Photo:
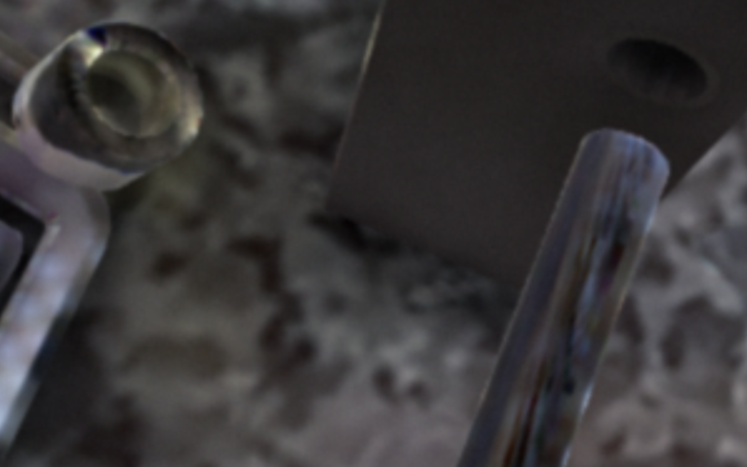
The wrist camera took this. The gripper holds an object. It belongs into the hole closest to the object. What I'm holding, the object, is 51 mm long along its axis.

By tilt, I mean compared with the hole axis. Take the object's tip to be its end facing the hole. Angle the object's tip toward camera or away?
away
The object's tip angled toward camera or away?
toward
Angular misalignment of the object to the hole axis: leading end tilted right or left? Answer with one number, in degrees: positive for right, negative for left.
1
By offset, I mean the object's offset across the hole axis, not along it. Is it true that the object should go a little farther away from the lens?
No
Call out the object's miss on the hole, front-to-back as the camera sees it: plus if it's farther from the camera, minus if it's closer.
+2.4 mm
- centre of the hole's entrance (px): [656, 71]
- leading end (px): [628, 149]
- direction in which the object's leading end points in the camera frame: [0.33, -0.85, 0.41]
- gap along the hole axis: 6.1 mm
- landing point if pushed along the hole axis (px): [650, 85]
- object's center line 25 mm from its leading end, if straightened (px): [522, 456]
